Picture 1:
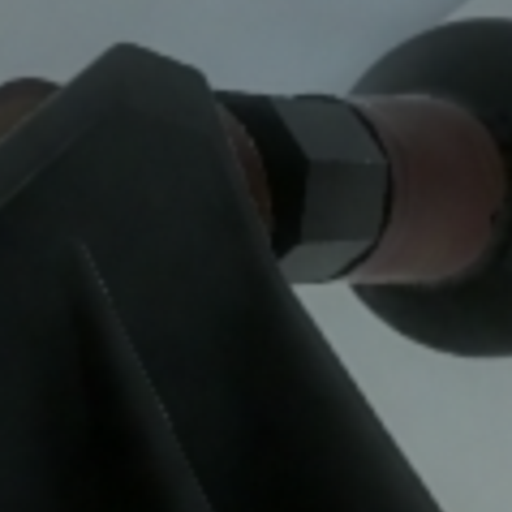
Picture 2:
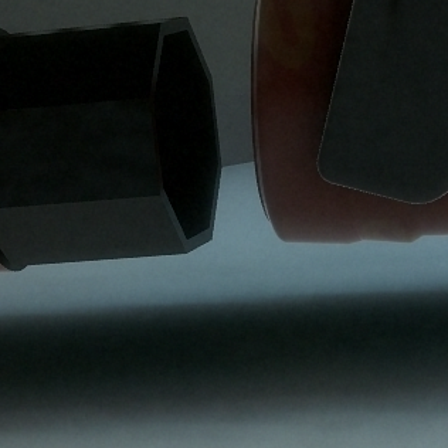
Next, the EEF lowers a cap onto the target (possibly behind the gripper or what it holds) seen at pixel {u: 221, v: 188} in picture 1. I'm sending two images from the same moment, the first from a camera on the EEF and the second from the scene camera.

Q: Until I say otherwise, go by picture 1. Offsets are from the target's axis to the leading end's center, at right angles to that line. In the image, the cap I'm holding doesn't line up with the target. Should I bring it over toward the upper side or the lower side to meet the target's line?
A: upper

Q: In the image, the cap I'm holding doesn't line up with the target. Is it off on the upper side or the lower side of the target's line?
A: lower

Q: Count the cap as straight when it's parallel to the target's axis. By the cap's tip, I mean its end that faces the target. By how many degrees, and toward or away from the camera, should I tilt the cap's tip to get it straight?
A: 8 degrees, away from the camera.

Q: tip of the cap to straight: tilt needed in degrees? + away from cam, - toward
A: +8°
